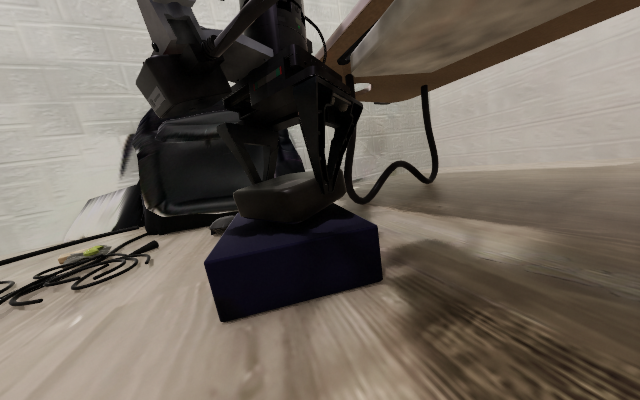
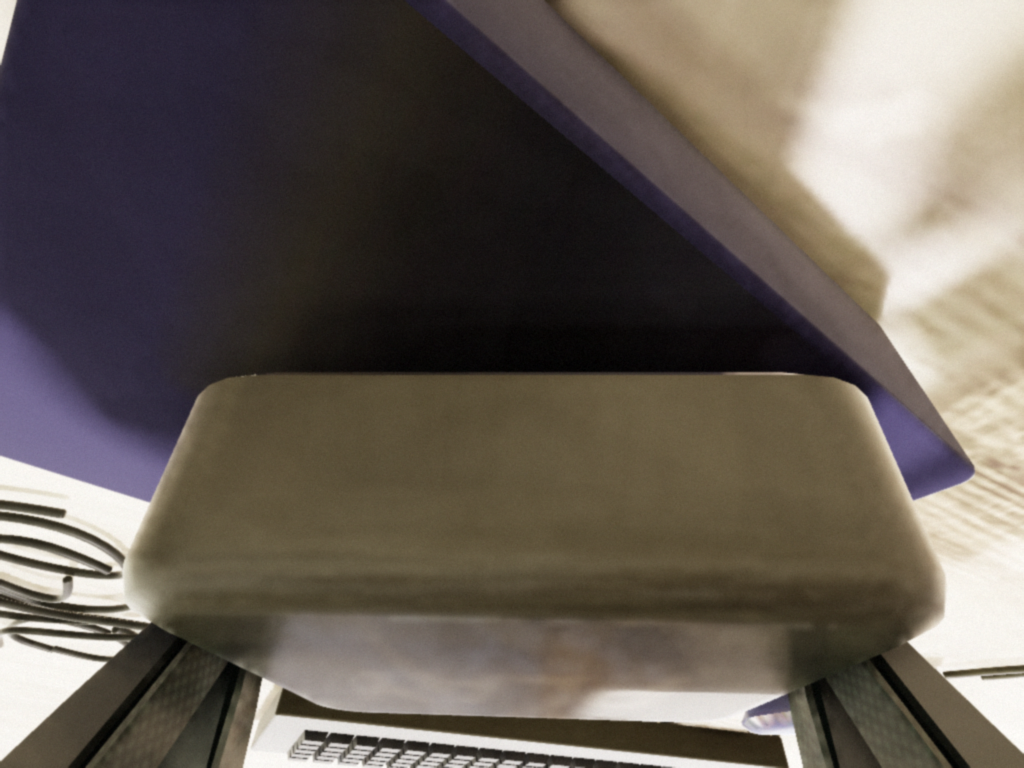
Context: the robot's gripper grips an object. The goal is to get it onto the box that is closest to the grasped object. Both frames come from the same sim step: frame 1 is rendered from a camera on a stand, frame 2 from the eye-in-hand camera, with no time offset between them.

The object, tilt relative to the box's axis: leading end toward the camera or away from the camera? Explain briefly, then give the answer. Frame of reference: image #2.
If it were straight, the object would be seen about 58° from end-on
It's seen about 64° from end-on
Its back end leans 64 - 58 = 6° away from the camera, so its leading end points toward the camera
Answer: toward
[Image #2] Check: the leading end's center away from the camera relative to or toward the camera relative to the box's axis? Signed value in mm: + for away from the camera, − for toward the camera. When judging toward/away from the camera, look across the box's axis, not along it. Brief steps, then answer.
Image #2: leading end at [525, 503], box at [438, 453]
Image #1: leading end at [295, 206], box at [284, 216]
Let g be the gap along the axis, d the offset away from image #2's camera, and s the offset to the right in image #2
s ≈ 17.3 mm
In image #2 it looks 6.4 mm out along the axis: 0.81 g + 0.58 d - 0.06 s = 6.4
In image #1 it looks 12.2 mm across the axis (right is positive): -0.84 d + 0.54 s = 12.2
Solving: g = 11.6 mm, d = -3.4 mm
Answer: -3.4
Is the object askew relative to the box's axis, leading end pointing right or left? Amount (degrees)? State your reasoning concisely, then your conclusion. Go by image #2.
Leading end at [525, 503]
20 mm back along its center line: [524, 620]
If it were straight, that would be at [522, 616]
The difference has a component of 2.9 px right
At about 6.41 px/mm, that's 2.9 / 6.41 = 0.5 mm
Its back end leans asin(0.5 / 20) = 1° that way, so its leading end points left
Answer: 1 deg left
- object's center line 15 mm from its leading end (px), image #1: [291, 192]
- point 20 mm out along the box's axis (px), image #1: [281, 198]
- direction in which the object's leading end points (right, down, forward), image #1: [0.20, 0.94, 0.26]
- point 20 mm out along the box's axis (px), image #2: [422, 547]
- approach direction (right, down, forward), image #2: [0.04, -0.72, 0.70]
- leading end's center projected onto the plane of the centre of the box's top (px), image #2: [527, 451]
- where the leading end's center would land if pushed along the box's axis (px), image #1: [297, 217]
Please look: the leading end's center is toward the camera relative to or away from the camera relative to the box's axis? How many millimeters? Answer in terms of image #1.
12.4 mm toward
